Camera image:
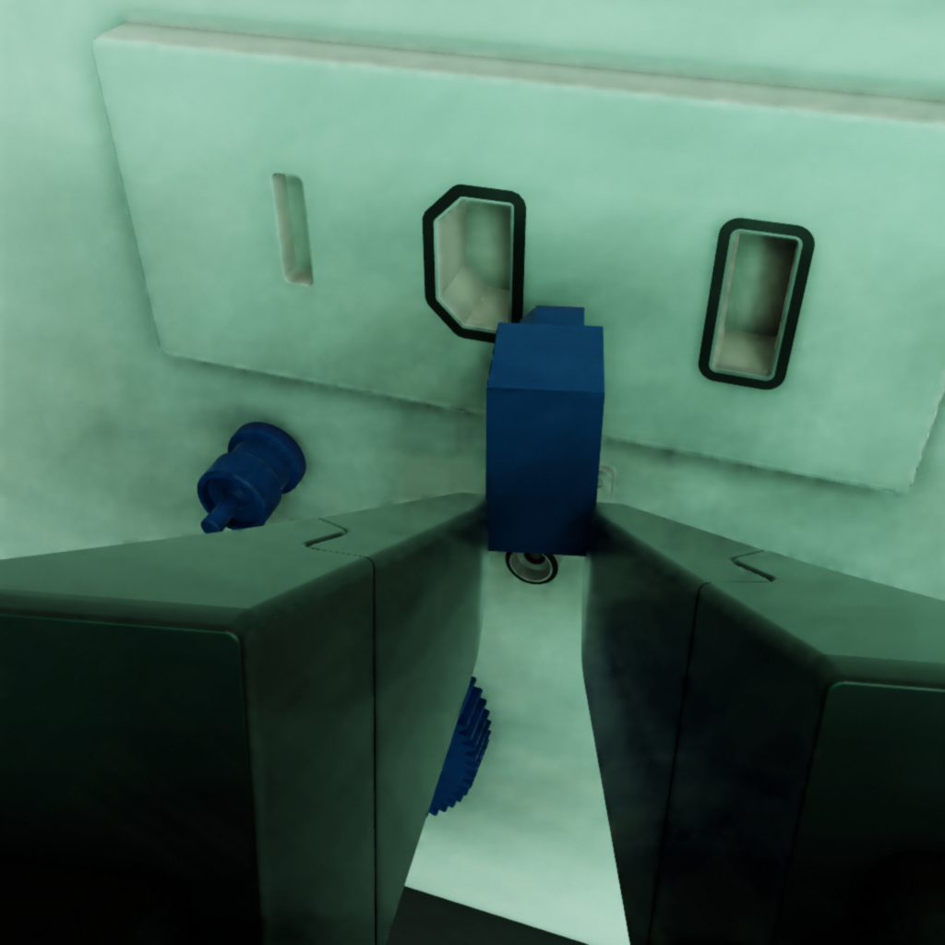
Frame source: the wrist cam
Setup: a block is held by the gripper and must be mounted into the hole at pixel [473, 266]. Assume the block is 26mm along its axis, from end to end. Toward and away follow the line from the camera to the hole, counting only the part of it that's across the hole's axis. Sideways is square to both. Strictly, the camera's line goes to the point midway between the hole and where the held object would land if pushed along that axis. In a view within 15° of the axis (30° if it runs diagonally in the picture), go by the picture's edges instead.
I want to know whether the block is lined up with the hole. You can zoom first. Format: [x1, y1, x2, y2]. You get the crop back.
[300, 50, 820, 570]
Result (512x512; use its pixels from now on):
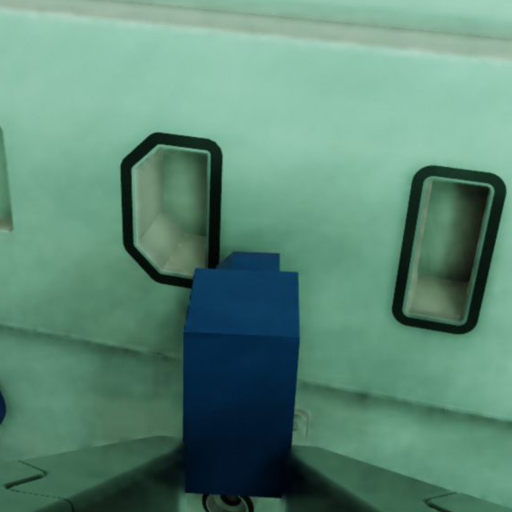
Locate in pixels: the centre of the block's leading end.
[245, 310]
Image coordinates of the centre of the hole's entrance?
[170, 213]
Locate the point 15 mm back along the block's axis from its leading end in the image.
[241, 368]
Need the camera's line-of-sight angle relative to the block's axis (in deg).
27
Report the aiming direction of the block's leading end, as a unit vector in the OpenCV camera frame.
[0.10, -0.54, 0.83]
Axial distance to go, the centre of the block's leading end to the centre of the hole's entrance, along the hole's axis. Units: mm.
9.8 mm
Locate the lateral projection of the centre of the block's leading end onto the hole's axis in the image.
[146, 246]
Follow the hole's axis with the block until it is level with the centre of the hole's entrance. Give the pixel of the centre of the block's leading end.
[264, 274]
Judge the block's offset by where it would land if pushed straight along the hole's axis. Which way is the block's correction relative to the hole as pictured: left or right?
Left
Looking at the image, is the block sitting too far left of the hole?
No
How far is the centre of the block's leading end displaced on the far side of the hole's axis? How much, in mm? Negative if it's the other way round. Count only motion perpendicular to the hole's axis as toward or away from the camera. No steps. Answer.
+0.4
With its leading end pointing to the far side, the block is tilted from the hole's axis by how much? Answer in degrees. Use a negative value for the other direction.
+11
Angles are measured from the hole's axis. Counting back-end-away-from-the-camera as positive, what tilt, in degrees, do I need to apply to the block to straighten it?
11 degrees
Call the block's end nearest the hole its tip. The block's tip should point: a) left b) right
b
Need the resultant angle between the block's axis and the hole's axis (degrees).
14
